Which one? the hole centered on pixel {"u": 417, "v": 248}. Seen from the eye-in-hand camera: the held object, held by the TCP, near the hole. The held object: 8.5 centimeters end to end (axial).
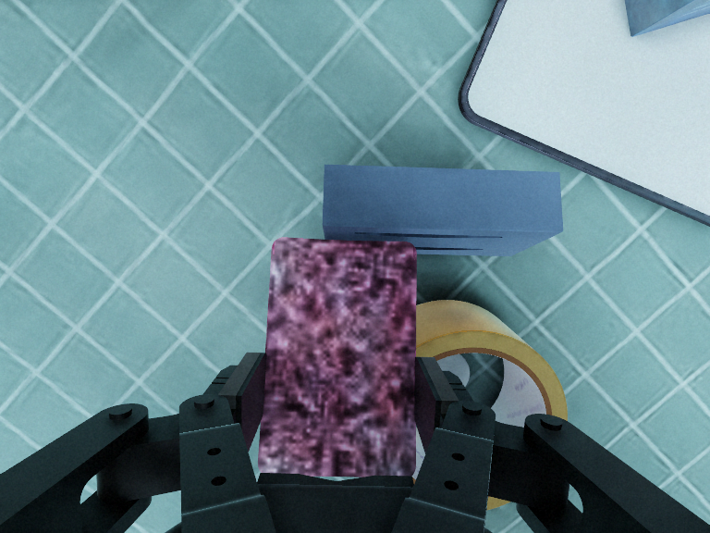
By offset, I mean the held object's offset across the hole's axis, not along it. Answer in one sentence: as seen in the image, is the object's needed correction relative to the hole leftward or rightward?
Its needed correction is rightward.
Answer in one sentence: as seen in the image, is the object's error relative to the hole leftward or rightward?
Its error is leftward.
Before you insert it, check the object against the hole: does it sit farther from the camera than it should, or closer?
Closer
